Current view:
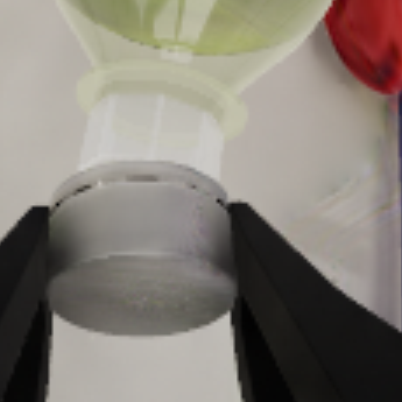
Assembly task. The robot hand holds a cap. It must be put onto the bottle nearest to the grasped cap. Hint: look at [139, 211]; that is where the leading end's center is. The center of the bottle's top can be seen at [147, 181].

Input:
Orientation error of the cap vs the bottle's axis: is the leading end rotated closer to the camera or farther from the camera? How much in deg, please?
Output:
14 degrees farther

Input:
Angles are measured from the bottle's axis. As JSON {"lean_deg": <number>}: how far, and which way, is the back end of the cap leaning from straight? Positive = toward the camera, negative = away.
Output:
{"lean_deg": 14}

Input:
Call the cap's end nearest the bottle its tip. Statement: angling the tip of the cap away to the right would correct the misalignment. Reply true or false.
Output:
true

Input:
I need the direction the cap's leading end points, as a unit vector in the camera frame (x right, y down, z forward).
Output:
[0.00, -0.71, 0.70]

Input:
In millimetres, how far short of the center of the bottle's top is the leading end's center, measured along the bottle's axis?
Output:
5.4 mm

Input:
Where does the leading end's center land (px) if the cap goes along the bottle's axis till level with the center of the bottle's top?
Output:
[144, 181]
